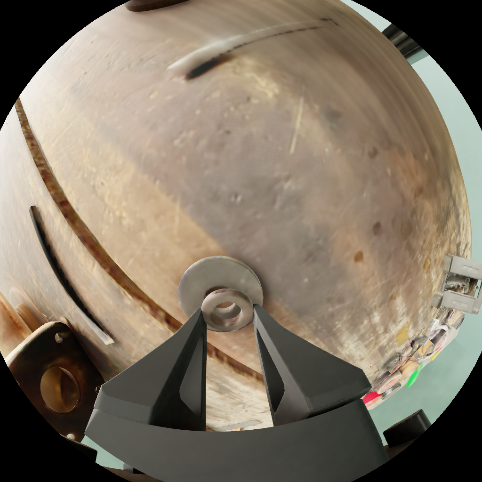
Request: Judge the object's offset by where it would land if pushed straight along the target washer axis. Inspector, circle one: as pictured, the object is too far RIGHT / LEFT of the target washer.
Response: Right
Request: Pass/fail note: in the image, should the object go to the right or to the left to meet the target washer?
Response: To the left
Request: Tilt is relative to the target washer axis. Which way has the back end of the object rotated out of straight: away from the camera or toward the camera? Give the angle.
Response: Away from the camera, 6°
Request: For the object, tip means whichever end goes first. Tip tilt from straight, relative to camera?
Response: 6° toward the camera.
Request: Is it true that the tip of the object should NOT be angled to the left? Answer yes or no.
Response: yes
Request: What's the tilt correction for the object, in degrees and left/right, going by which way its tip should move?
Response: 4° right
